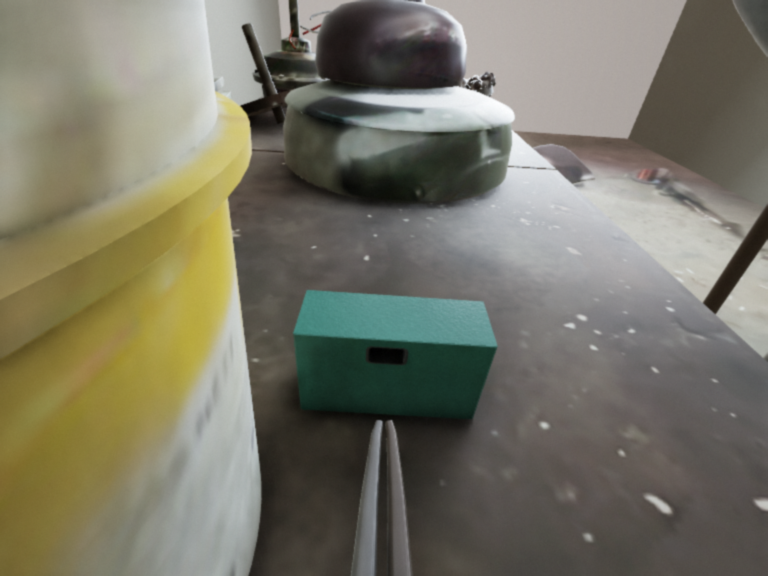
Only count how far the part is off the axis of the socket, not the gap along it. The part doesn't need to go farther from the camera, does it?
Yes, it does.
